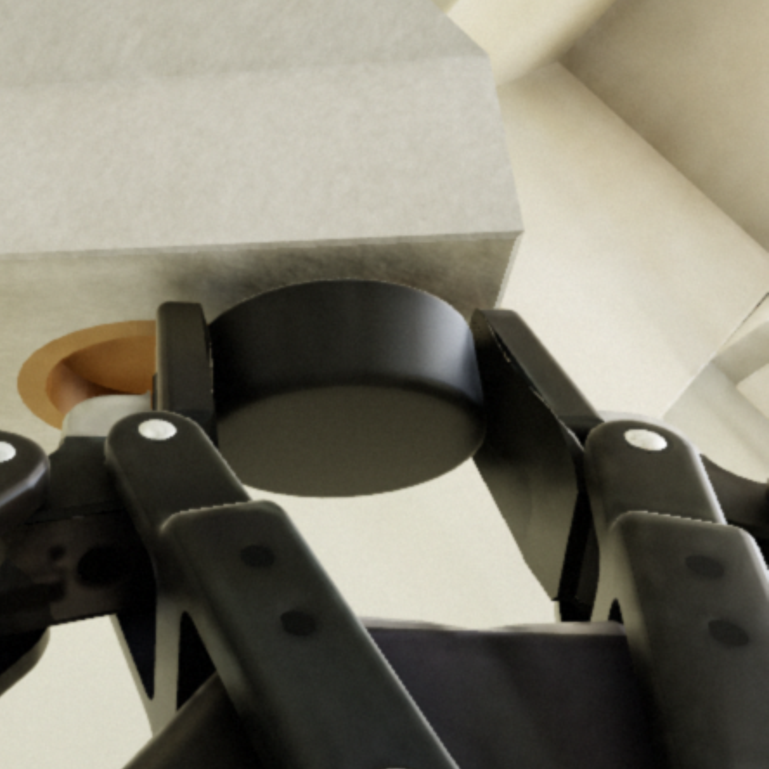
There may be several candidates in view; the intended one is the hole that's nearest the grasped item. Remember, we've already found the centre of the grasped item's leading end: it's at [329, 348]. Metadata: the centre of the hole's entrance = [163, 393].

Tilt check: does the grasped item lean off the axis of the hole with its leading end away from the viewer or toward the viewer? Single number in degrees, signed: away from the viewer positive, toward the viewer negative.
1
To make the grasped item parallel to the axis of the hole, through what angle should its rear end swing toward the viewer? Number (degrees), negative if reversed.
-1
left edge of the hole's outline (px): [46, 394]
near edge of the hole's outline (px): [154, 335]
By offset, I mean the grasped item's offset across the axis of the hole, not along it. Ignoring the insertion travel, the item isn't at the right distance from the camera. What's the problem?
It's too close to the camera.
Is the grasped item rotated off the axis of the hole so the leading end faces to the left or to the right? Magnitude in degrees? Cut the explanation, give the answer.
left, 1°
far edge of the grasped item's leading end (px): [322, 409]
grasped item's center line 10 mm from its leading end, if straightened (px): [334, 405]
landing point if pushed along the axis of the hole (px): [327, 320]
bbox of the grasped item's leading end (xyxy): [194, 273, 471, 408]
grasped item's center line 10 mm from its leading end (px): [334, 404]
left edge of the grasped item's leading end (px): [193, 351]
